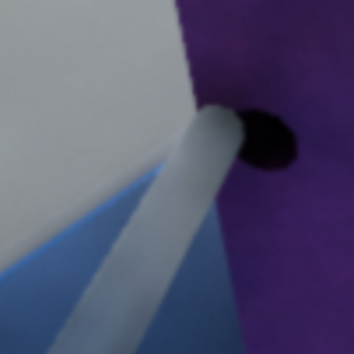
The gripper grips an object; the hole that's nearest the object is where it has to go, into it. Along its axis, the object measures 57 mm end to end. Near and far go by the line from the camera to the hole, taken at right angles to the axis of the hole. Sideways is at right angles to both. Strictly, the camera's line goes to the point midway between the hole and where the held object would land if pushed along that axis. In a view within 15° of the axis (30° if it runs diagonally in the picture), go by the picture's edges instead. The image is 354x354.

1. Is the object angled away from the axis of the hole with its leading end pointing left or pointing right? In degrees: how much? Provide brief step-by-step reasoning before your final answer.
Leading end at (221, 122)
20 mm back along its center line: (140, 273)
If it were straight, that would be at (136, 269)
The difference has a component of 4.7 px right
At about 11.46 px/mm, that's 4.7 / 11.46 = 0.4 mm
Its rear end leans asin(0.4 / 20) = 1° that way, so its leading end points left
So: left, 1°
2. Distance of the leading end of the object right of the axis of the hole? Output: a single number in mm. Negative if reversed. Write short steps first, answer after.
Leading end at (221, 122), hole at (261, 140)
Gap along the axis ≈ 1.2 mm
Pushed straight in, it lands at (226, 114)
Its miss has a component of 43.2 px left
Scale that way ≈ 9.16 px/mm
Offset = 43.2 / 9.16 = 4.7 mm
So: -4.7
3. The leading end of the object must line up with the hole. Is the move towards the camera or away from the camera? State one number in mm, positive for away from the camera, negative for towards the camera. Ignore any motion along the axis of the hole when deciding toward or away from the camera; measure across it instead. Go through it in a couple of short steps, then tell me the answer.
Leading end at (221, 122), hole at (261, 140)
Gap along the axis ≈ 1.2 mm
Pushed straight in, it lands at (226, 114)
Its miss has a component of 6.3 px towards the camera
Scale that way ≈ 6.29 px/mm
Offset = 6.3 / 6.29 = 1.0 mm
So: +1.0
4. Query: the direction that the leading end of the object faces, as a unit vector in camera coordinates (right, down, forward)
[0.33, -0.57, 0.76]
